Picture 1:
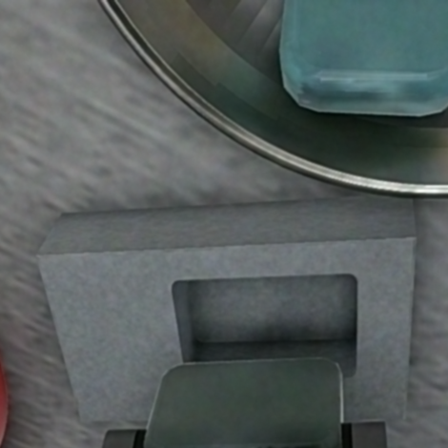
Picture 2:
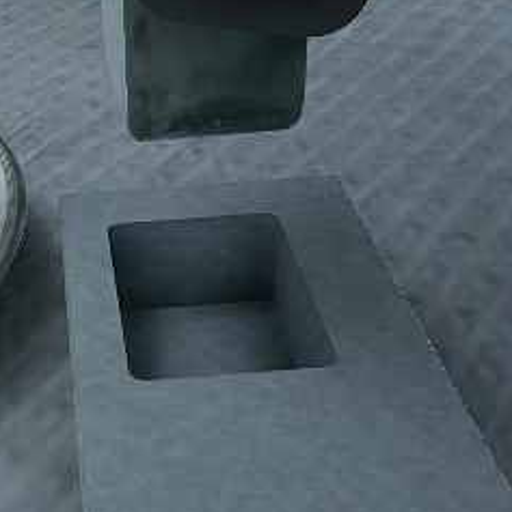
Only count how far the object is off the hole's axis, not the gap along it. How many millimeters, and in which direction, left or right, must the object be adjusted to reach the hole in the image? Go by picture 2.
2.2 mm, right

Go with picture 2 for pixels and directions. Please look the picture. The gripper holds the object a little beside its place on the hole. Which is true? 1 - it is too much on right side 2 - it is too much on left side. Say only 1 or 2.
2
